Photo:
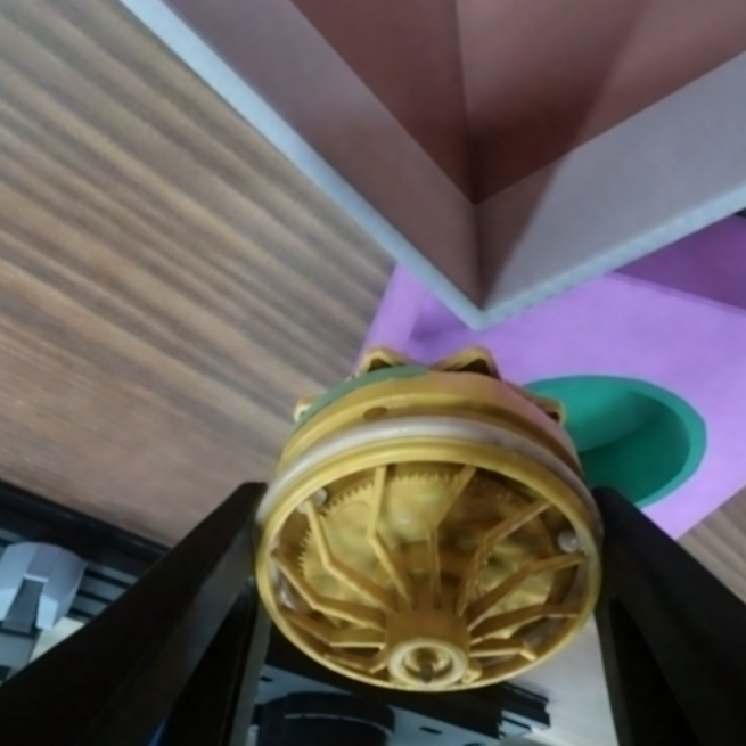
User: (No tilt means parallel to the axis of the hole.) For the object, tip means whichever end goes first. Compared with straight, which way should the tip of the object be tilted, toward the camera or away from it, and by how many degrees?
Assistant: Toward the camera, 16°

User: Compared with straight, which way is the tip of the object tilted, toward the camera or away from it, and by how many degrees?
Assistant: Away from the camera, 16°

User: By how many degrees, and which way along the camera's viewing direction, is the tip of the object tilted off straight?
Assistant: 16° away from the camera

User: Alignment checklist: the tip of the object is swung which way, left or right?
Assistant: left

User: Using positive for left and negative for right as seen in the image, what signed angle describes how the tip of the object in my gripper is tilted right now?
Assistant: 2°

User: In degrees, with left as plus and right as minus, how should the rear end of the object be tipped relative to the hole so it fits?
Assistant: +2°

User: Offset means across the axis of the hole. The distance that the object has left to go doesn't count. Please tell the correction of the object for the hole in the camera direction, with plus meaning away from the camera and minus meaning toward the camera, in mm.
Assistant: +39 mm

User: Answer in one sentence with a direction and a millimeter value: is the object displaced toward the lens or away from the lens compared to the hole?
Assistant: It is displaced 39 mm toward the lens.

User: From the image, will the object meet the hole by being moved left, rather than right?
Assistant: No

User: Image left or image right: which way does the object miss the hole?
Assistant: Image left

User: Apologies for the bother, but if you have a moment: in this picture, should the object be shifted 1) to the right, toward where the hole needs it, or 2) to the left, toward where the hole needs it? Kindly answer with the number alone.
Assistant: 1
